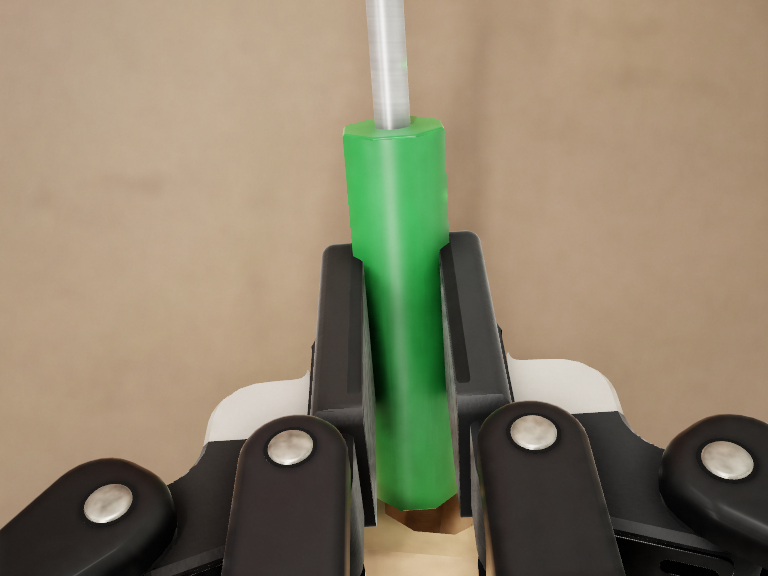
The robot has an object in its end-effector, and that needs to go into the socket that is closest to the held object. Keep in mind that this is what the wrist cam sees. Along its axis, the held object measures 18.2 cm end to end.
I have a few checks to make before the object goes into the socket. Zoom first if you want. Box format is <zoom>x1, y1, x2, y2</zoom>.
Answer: <zoom>210, 146, 640, 576</zoom>
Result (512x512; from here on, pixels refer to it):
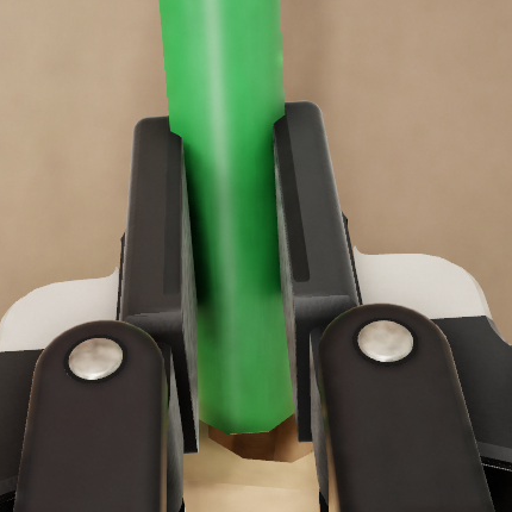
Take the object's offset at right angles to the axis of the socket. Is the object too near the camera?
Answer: No
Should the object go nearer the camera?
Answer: Yes
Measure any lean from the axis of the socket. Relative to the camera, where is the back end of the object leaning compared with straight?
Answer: Toward the camera
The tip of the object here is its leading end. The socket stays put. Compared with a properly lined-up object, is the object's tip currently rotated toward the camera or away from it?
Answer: The tip is rotated 8° away from the camera.
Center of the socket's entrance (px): (263, 430)
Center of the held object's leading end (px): (245, 403)
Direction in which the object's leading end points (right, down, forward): [0.07, 0.92, 0.38]
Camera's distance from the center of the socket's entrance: 14.3 cm
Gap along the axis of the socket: 2.2 mm
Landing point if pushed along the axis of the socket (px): (243, 418)
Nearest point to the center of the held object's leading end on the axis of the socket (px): (265, 416)
